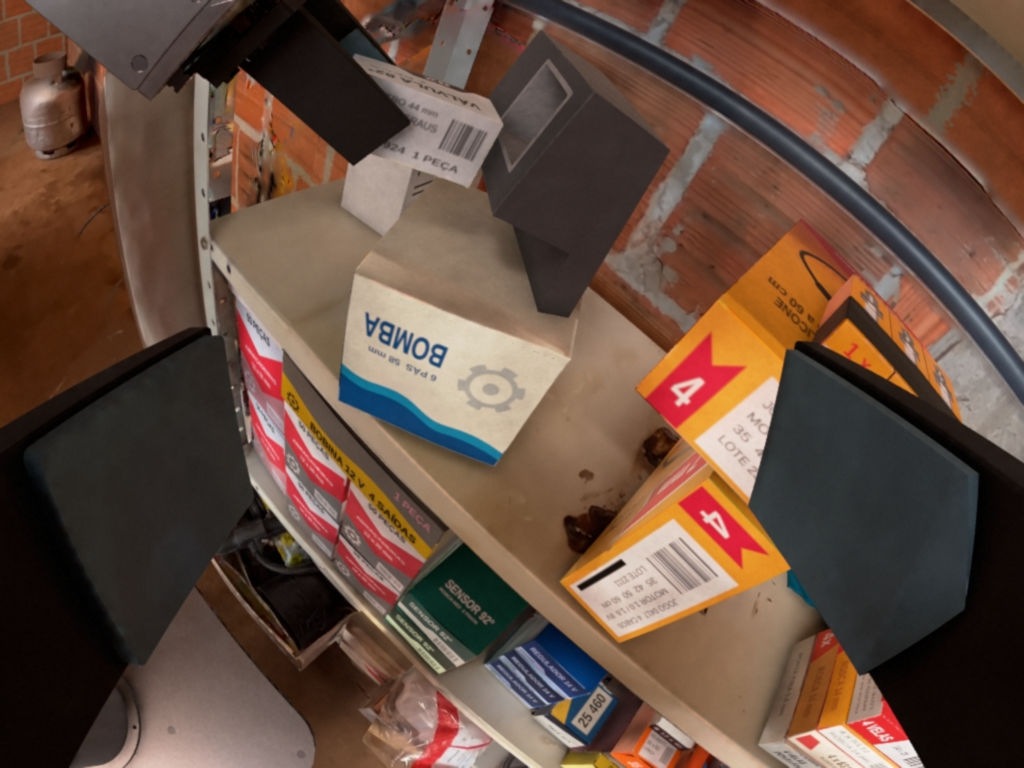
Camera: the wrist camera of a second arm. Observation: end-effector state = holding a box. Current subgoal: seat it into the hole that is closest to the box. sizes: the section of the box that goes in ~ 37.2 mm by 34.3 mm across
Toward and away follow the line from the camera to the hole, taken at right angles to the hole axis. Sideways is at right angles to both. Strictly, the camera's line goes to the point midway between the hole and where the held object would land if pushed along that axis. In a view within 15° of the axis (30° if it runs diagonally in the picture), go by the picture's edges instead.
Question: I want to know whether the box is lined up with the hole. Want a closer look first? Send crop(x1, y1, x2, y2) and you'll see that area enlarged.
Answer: crop(380, 40, 650, 310)
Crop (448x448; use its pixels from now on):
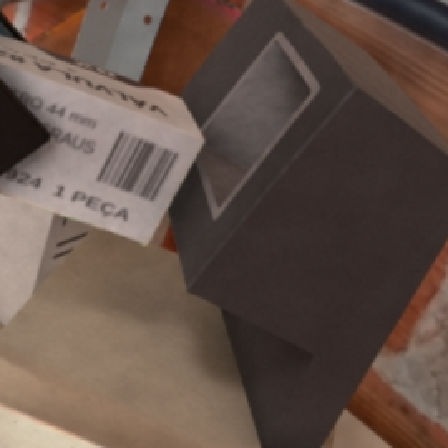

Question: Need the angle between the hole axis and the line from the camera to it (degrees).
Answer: 68

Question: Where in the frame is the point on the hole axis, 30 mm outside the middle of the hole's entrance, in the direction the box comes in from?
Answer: (152,63)

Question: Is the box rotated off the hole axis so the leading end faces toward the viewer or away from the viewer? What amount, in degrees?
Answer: 1° toward

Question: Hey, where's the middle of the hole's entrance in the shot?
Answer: (248,119)

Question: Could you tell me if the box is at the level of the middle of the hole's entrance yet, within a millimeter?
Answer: no

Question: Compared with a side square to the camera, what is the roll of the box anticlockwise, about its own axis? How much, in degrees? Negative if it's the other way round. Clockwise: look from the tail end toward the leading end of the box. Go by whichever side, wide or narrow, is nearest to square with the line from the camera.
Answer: -17

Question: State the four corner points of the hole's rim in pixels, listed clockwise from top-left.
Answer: (276,39), (314,92), (218,209), (195,141)

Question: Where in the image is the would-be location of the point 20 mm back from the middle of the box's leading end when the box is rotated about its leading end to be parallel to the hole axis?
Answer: (104,138)

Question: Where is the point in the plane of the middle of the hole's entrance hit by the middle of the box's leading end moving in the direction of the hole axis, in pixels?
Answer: (184,179)

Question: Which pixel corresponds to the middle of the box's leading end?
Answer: (165,169)

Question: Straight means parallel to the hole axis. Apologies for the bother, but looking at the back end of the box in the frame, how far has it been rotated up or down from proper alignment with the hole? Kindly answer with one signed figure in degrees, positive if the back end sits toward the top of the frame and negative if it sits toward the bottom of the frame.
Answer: -5°

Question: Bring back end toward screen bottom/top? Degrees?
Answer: Toward screen top, 5°

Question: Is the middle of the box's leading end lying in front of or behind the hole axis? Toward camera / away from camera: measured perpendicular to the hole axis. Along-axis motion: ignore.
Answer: behind

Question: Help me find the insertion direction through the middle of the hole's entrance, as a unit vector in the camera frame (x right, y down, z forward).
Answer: [0.80, 0.23, 0.55]

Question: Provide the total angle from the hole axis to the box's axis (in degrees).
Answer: 6

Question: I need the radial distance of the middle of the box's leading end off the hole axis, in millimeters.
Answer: 29
